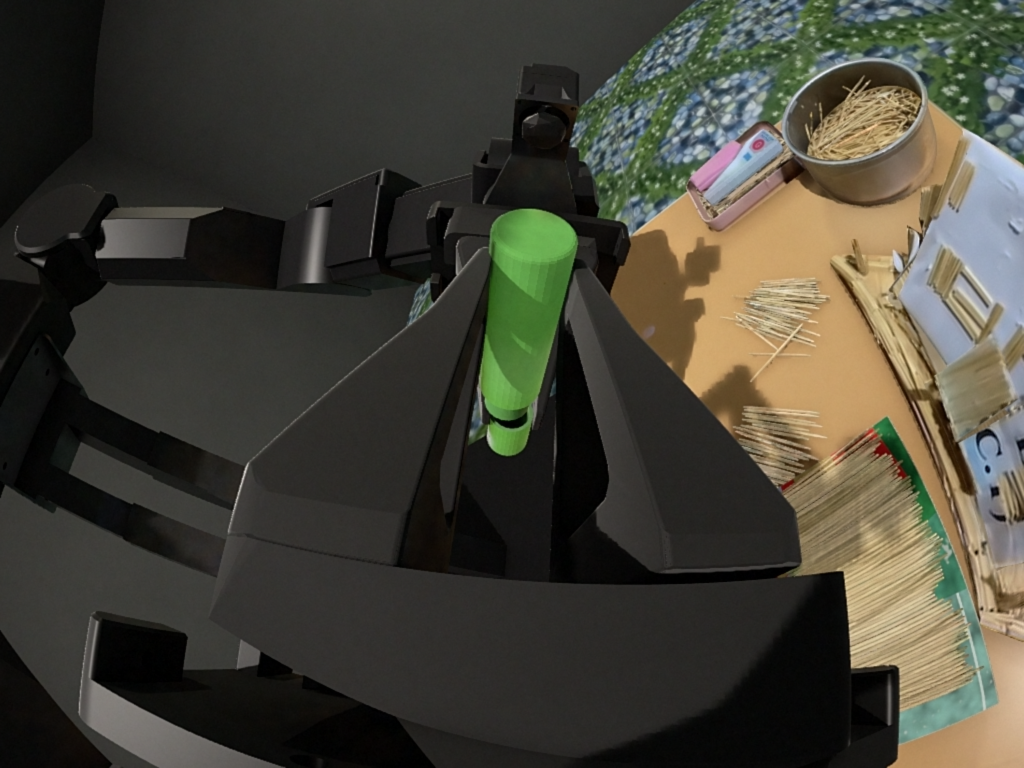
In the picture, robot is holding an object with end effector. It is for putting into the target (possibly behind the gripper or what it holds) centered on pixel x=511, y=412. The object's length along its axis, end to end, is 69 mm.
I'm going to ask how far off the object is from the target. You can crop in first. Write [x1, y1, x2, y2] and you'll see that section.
[350, 280, 630, 560]
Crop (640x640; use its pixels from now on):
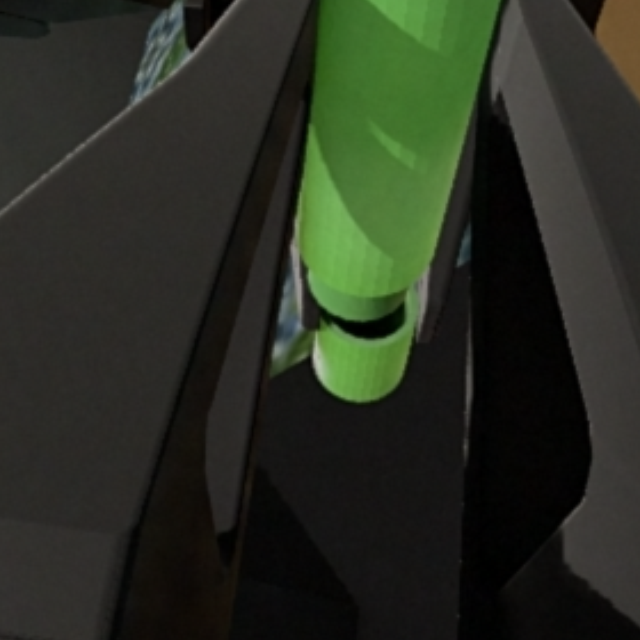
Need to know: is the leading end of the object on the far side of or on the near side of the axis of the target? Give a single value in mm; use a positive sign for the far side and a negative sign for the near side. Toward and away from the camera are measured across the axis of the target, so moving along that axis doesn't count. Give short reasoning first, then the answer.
Leading end at (359, 276), target at (368, 302)
Gap along the axis ≈ 39.6 mm
Pushed straight in, it lands at (342, 393)
Its miss has a component of 94.5 px to the near side
Scale that way ≈ 4.83 px/mm
Offset = 94.5 / 4.83 = 19.6 mm
Answer: -19.6
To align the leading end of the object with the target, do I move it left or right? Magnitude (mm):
2.2 mm right
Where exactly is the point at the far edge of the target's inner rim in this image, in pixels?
(374, 266)
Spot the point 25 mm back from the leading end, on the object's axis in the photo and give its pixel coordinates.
(376, 171)
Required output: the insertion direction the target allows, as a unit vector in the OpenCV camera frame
[-0.08, 0.56, 0.83]
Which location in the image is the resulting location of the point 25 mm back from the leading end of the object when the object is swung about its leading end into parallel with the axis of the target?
(374, 171)
